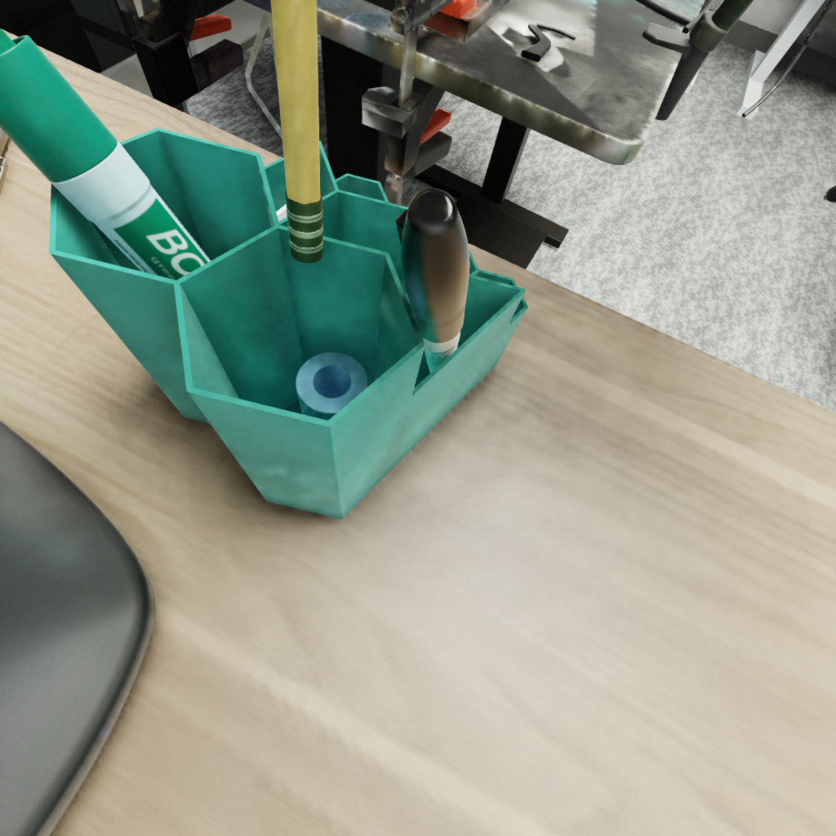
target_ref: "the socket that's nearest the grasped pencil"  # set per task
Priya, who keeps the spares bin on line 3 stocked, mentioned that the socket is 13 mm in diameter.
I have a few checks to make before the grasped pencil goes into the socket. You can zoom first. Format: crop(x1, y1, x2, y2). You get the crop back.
crop(140, 60, 530, 450)
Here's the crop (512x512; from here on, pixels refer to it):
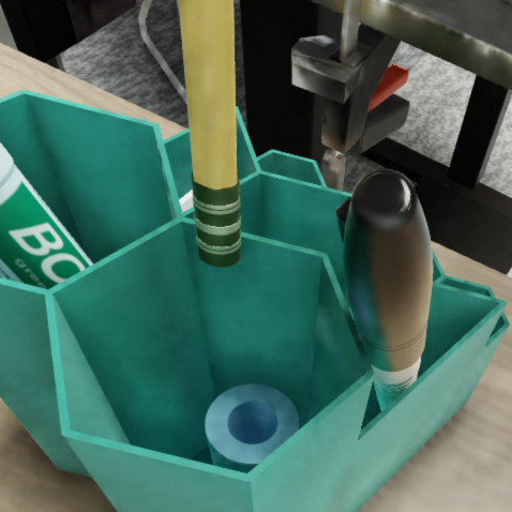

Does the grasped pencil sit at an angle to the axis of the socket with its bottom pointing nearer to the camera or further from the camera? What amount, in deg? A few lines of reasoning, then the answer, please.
If it were straight, the grasped pencil would be seen about 47° from end-on
It's seen about 55° from end-on
Its rear end leans 55 - 47 = 8° further from the camera, so its bottom points nearer to the camera
Answer: 8° nearer

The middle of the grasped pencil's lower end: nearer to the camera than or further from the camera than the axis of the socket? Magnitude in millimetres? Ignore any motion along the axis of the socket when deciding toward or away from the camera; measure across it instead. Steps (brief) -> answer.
Bottom at (219, 255), socket at (252, 422)
Gap along the axis ≈ 49.2 mm
Pushed straight in, it lands at (238, 399)
Its miss has a component of 23.9 px further from the camera
Scale that way ≈ 3.24 px/mm
Offset = 23.9 / 3.24 = 7.4 mm
Answer: 7.4 mm further

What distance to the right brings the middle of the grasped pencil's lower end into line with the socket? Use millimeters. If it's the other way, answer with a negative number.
3.0

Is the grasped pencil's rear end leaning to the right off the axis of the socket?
yes

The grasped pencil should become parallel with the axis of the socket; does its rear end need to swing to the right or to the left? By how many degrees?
4° left
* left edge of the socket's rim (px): (227, 424)
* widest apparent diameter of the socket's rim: 51 px
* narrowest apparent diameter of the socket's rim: 43 px
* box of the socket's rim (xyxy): [227, 401, 277, 444]
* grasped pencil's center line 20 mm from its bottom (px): (213, 144)
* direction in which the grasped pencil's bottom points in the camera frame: [-0.17, 0.57, 0.81]
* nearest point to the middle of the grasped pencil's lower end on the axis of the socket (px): (239, 284)
